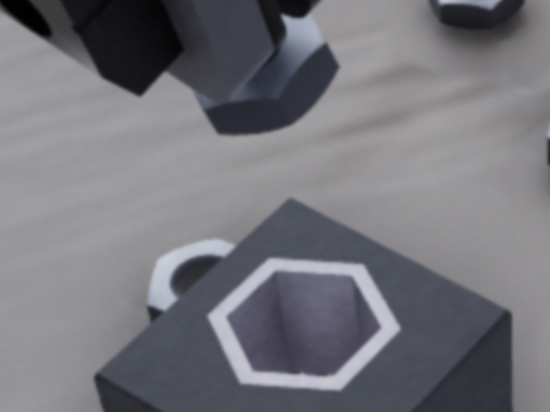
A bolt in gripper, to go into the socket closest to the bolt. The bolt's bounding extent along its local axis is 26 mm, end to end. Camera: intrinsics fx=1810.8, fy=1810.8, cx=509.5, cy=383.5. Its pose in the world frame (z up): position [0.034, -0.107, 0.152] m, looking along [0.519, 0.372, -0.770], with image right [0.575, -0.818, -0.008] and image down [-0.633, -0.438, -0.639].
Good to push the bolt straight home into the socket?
No. Swing the bolt's tail end 16.5° to the right and 2.6° away from the viewer, pivoting on its lower end. Then guide it straight in.
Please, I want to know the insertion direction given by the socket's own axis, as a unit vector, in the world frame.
[0.00, 0.00, -1.00]
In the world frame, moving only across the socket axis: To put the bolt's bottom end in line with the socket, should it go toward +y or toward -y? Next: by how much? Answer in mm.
0.3 mm -y
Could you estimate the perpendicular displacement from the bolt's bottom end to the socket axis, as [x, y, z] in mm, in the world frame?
[-0.2, -0.3, 0.0]
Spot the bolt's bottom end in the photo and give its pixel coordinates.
(268, 82)
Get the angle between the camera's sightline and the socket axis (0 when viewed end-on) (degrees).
42.1
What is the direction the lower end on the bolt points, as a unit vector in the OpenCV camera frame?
[0.28, 0.54, 0.80]
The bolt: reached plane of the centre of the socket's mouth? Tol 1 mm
no
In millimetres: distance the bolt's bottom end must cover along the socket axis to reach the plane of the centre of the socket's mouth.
30.2 mm
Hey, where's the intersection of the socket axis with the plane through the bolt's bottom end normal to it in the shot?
(269, 85)
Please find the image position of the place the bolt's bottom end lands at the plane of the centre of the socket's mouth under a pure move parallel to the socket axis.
(302, 319)
